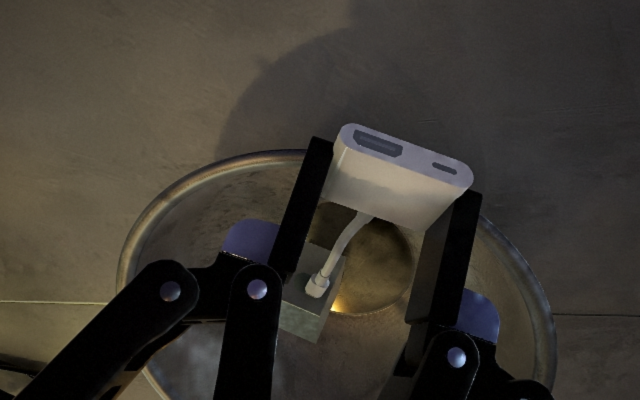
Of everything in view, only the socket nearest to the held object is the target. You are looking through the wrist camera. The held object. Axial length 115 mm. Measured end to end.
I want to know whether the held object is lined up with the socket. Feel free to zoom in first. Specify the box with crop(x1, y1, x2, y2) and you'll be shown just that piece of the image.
crop(240, 250, 340, 350)
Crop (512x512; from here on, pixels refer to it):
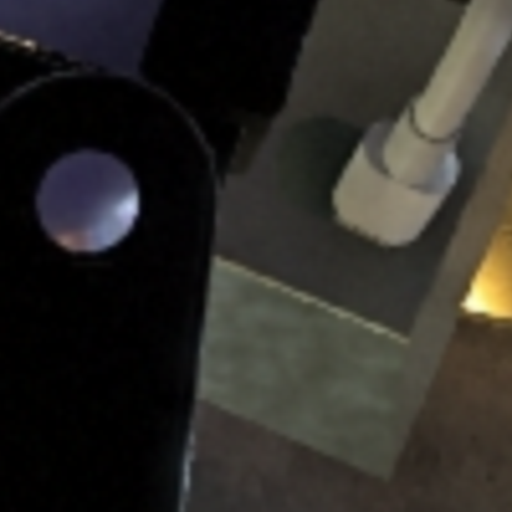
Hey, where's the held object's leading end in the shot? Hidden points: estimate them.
(363, 232)
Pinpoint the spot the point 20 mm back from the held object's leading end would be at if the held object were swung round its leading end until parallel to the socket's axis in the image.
(371, 137)
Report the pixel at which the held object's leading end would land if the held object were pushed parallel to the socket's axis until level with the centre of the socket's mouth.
(362, 239)
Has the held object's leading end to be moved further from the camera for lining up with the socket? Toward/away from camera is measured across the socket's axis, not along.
yes
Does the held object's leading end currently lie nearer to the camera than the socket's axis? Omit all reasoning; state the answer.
yes
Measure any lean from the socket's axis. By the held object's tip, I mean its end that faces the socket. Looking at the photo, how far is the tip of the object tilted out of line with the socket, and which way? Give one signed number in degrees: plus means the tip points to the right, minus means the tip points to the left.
-11°
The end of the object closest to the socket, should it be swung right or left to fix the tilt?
It should be swung right.
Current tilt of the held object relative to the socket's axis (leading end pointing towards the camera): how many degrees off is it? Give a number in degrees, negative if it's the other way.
-4
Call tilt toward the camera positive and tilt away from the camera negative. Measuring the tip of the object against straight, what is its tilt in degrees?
-4°
